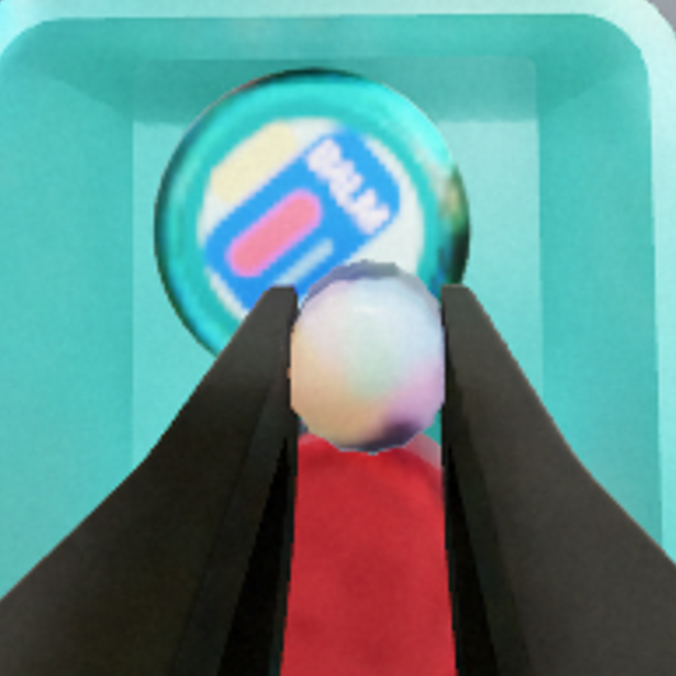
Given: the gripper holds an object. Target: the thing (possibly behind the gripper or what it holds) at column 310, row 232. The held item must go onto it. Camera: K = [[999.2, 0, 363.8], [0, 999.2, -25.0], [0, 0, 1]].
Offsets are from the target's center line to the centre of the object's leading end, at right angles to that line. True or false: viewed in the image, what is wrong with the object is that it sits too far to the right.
True
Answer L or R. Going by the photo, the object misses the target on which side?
R
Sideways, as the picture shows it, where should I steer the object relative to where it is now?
Further left
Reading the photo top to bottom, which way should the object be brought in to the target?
Toward the top
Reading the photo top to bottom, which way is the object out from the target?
Toward the bottom
